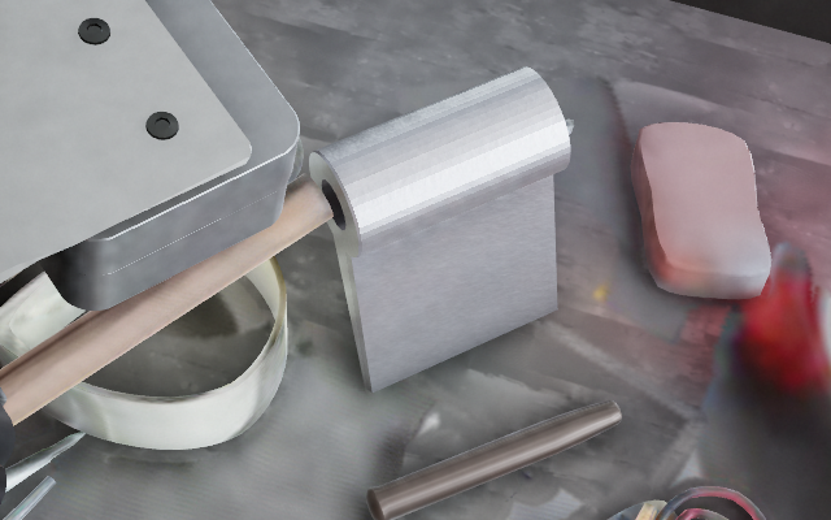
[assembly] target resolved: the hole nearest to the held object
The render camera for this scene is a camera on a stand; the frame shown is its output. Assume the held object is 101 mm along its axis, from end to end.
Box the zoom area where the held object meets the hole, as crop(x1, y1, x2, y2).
crop(70, 80, 360, 370)
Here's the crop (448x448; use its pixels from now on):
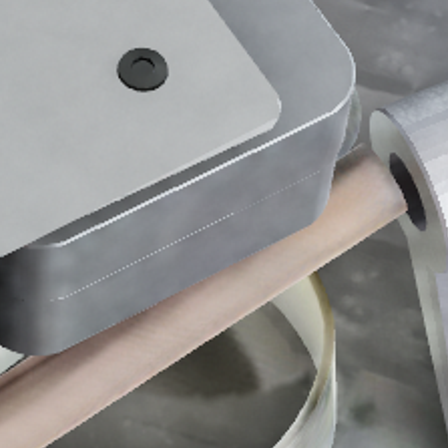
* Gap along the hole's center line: 0.0040 m

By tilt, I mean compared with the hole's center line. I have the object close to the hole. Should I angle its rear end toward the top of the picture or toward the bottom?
Top

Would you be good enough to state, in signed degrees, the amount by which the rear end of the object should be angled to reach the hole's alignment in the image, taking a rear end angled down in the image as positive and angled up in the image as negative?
-10.5°

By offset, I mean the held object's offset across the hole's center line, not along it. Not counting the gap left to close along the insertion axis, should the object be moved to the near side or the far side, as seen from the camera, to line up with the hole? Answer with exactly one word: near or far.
far

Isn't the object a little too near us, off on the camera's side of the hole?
Yes
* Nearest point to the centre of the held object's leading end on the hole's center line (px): [382, 203]

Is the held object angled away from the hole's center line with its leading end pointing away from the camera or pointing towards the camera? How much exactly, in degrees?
Towards, 2.3 degrees
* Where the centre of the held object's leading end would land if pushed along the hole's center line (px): [410, 166]
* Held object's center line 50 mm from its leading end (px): [74, 378]
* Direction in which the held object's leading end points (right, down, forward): [0.81, -0.54, 0.22]
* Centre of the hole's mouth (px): [407, 192]
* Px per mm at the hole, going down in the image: 7.1
